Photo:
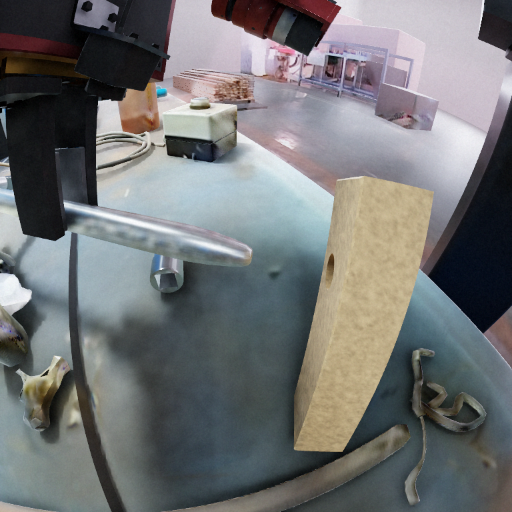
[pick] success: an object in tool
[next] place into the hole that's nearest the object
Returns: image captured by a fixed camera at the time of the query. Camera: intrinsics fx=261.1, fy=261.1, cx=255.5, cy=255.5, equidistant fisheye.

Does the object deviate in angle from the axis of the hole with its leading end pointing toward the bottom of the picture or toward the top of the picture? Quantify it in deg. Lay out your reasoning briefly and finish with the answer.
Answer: Leading end at [251, 257]
50 mm back along its center line: [136, 231]
If it were straight, that would be at [136, 242]
The difference has a component of 10.8 px toward the top of the picture
At about 2.36 px/mm, that's 10.8 / 2.36 = 4.6 mm
Its back end leans asin(4.6 / 50) = 5° that way, so its leading end points toward the bottom of the picture
So: Down, 5 deg
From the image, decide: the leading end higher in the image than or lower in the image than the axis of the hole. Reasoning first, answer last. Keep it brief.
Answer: Leading end at [251, 257], hole at [329, 271]
Gap along the axis ≈ 28.6 mm
Pushed straight in, it lands at [325, 266]
Its miss has a component of 4.2 px toward the top of the picture
Scale that way ≈ 2.73 px/mm
Offset = 4.2 / 2.73 = 1.5 mm
So: Higher
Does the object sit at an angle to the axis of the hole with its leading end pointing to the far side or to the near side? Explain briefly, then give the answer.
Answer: If it were straight, the object would be seen about 96° from end-on
It's seen about 93° from end-on
Its back end leans 96 - 93 = 3° to the near side, so its leading end points to the far side
So: Far side
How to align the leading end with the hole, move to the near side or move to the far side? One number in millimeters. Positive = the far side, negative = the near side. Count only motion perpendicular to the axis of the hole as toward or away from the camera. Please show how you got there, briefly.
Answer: Leading end at [251, 257], hole at [329, 271]
Gap along the axis ≈ 28.6 mm
Pushed straight in, it lands at [325, 266]
Its miss has a component of 4.4 px to the far side
Scale that way ≈ 0.53 px/mm
Offset = 4.4 / 0.53 = 8.3 mm
So: -8.3
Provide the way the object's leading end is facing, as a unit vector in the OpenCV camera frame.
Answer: [0.97, 0.22, -0.04]
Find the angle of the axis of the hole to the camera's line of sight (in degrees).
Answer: 78 deg
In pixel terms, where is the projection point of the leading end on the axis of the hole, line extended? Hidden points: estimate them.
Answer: [249, 261]
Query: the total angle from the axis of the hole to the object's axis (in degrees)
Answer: 6 deg
